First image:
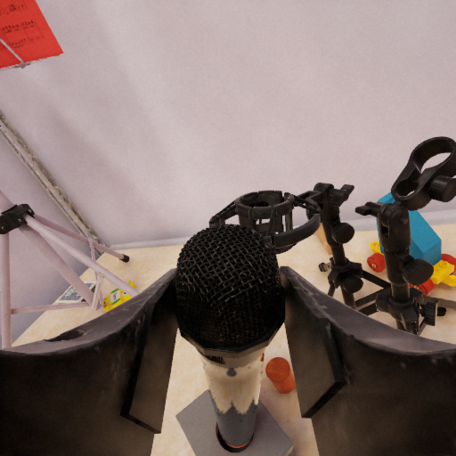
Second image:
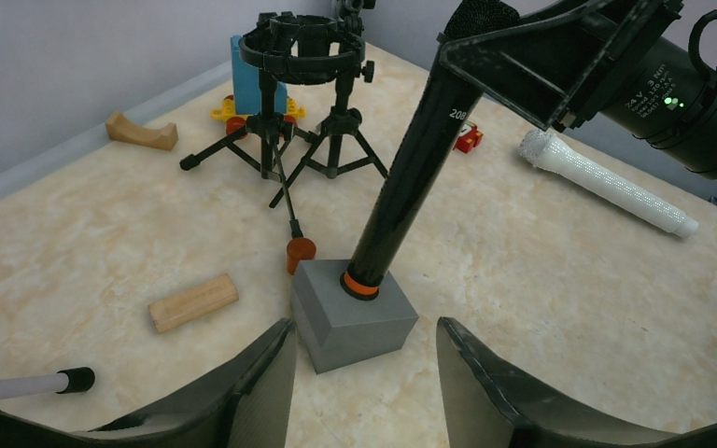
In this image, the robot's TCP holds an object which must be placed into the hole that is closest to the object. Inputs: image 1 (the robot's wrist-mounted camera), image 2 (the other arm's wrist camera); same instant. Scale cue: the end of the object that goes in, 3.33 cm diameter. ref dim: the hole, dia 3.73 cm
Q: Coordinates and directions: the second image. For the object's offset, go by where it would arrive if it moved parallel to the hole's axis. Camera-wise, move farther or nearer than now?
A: Nearer
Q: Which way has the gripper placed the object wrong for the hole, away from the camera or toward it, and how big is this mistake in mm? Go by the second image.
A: Away from the camera, 2 mm.
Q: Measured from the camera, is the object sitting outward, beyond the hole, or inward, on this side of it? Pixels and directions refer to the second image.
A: Outward
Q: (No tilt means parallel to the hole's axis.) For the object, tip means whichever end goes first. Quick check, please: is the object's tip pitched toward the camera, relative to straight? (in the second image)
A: Yes
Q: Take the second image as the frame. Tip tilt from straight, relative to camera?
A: 4° toward the camera.
